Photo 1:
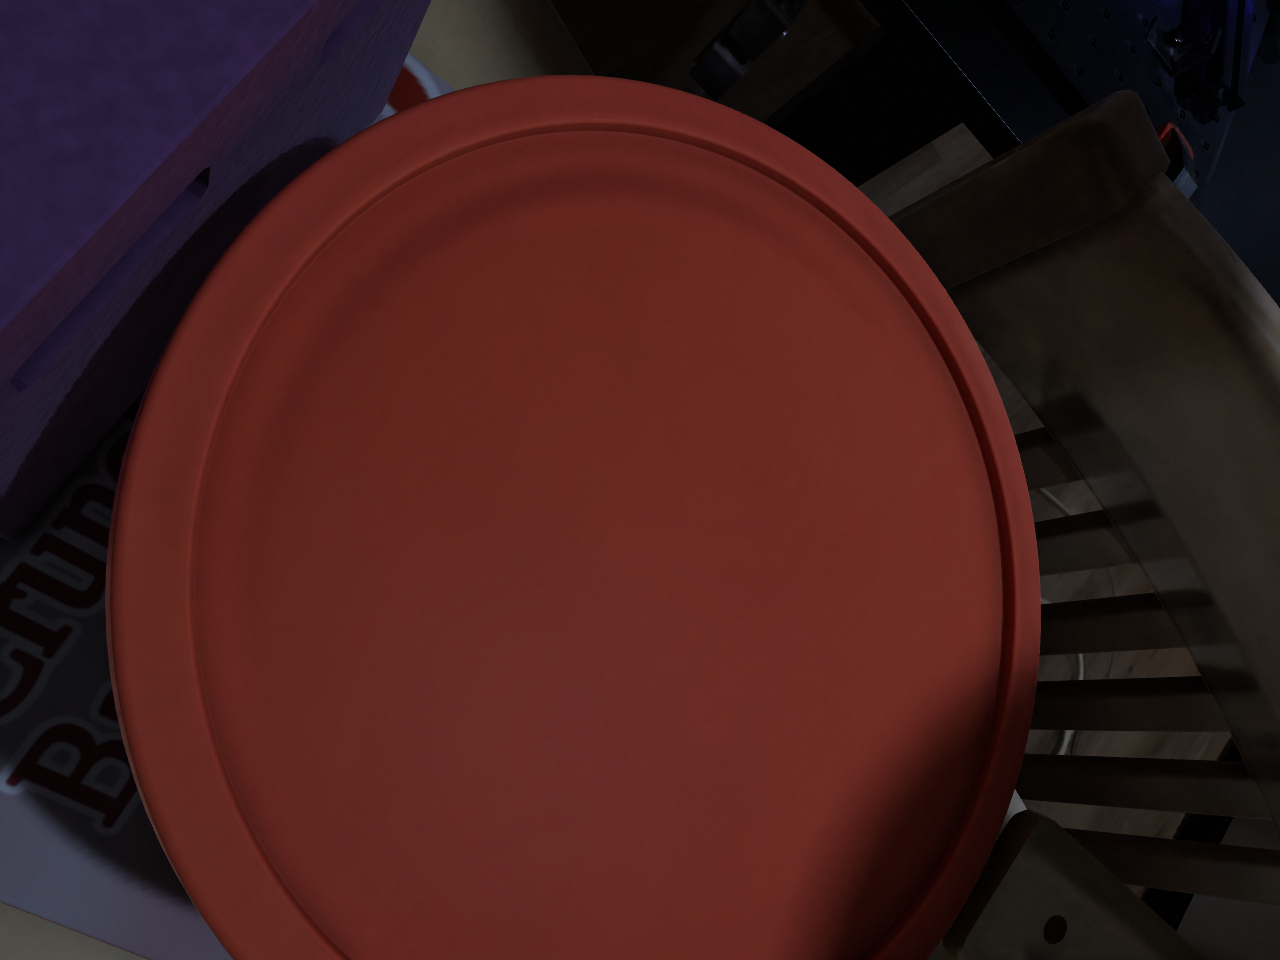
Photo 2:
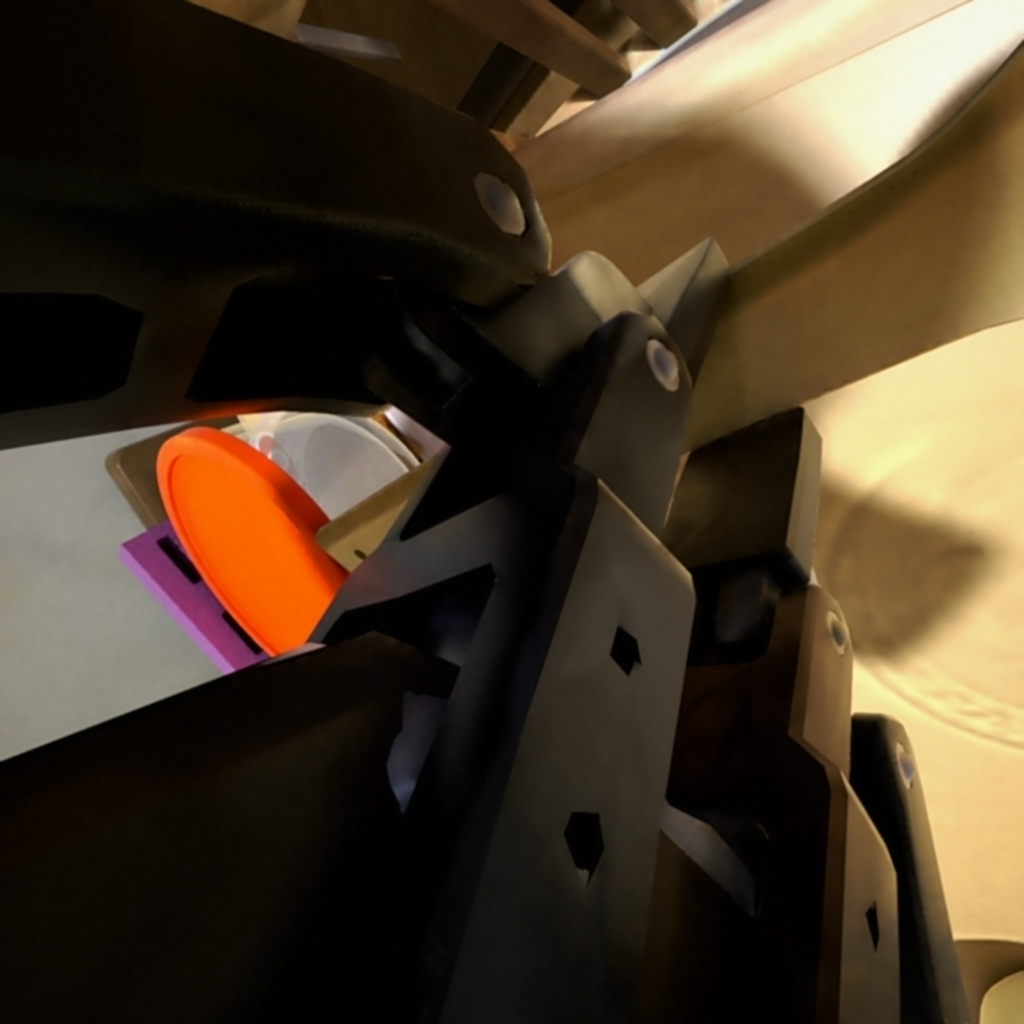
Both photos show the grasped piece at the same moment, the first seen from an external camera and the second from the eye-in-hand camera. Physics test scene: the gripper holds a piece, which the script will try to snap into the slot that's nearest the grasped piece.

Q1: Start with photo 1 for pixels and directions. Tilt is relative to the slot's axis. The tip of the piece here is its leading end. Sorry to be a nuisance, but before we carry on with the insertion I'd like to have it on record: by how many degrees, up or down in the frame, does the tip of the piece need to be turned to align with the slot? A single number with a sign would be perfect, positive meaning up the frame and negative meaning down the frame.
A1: -3°

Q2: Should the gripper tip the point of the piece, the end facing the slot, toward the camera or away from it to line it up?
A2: Toward the camera
